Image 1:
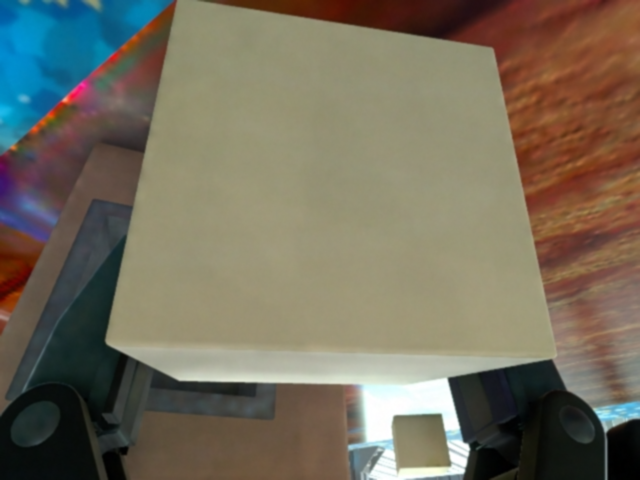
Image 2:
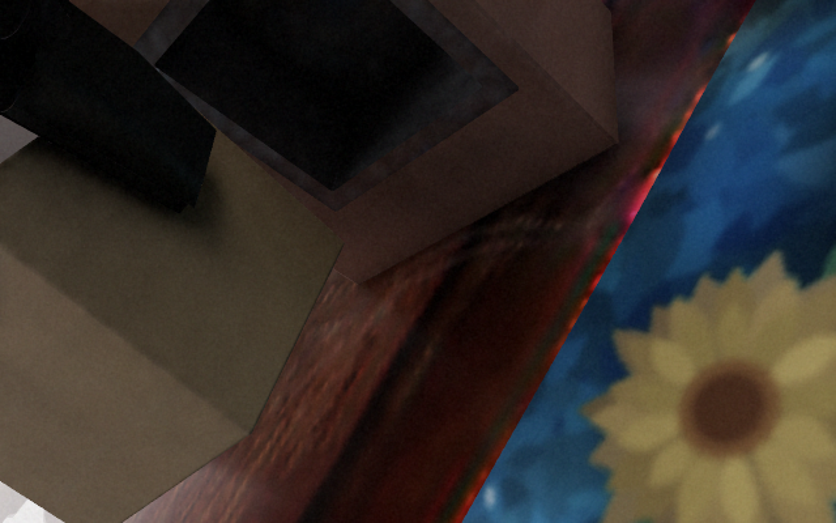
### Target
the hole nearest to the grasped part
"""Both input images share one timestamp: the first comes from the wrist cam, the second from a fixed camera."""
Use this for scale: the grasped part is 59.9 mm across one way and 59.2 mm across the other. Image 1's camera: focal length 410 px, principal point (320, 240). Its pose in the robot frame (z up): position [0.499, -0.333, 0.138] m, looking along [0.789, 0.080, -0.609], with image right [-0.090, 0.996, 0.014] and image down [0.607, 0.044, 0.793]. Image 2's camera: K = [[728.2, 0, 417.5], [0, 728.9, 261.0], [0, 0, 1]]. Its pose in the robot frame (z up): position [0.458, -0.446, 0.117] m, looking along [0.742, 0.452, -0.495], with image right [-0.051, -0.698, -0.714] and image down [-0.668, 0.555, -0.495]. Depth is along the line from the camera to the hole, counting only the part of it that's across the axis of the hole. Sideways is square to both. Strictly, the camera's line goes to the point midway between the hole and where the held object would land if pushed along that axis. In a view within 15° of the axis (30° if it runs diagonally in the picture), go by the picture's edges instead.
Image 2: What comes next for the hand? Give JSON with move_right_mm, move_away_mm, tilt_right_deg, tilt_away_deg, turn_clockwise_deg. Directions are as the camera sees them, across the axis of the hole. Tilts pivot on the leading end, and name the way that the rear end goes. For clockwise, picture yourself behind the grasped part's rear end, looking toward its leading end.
{"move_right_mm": 16.8, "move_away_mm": -28.9, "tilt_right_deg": 10, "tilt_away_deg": 14, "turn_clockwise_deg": 2}
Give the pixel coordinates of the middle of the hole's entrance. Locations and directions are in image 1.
(176, 299)
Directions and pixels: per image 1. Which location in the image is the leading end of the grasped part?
(299, 275)
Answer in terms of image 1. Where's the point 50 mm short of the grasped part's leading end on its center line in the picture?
(334, 190)
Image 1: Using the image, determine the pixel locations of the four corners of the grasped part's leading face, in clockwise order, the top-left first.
(205, 177), (392, 194), (405, 385), (177, 380)
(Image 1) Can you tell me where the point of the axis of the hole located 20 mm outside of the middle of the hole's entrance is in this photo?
(181, 269)
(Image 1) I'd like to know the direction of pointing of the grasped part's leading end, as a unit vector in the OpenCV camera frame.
[-0.17, 0.38, 0.91]
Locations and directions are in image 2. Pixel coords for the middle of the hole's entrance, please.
(314, 75)
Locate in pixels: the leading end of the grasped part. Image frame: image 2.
(182, 227)
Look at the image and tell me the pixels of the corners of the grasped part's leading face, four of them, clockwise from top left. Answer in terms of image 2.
(144, 60), (347, 242), (211, 354), (29, 213)
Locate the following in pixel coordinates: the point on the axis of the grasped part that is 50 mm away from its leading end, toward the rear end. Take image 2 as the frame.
(66, 365)
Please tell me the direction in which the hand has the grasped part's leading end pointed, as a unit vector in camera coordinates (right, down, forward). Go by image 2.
[0.18, -0.56, 0.80]
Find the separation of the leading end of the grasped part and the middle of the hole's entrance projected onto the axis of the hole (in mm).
38 mm
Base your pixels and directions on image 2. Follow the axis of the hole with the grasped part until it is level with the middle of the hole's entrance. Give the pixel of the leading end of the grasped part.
(226, 123)
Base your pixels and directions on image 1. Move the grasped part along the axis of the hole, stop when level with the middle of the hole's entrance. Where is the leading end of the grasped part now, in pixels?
(267, 329)
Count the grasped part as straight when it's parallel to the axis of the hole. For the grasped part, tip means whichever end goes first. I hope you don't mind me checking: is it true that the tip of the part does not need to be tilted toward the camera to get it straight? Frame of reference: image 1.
No
